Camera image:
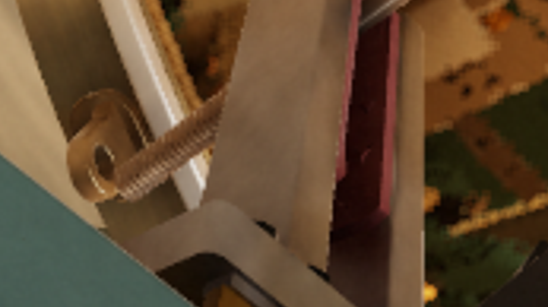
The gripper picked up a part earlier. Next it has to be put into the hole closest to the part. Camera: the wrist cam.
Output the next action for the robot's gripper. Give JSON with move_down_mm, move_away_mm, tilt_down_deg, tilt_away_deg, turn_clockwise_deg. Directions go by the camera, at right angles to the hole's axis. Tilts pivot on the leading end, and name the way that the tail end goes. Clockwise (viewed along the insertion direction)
{"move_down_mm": -5.1, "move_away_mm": 8.7, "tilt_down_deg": 15, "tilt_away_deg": 2, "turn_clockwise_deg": 0}
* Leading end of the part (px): [122, 188]
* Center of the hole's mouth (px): [105, 162]
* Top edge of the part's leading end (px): [112, 171]
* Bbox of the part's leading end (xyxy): [109, 171, 135, 204]
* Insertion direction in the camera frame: [-0.84, 0.40, 0.36]
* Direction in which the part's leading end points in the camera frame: [-0.72, 0.62, 0.33]

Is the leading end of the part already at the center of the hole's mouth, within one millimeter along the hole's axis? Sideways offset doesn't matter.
No
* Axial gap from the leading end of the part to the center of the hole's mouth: 6 mm
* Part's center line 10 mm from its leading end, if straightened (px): [172, 169]
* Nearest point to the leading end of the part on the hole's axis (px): [134, 151]
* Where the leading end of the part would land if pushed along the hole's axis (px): [92, 198]
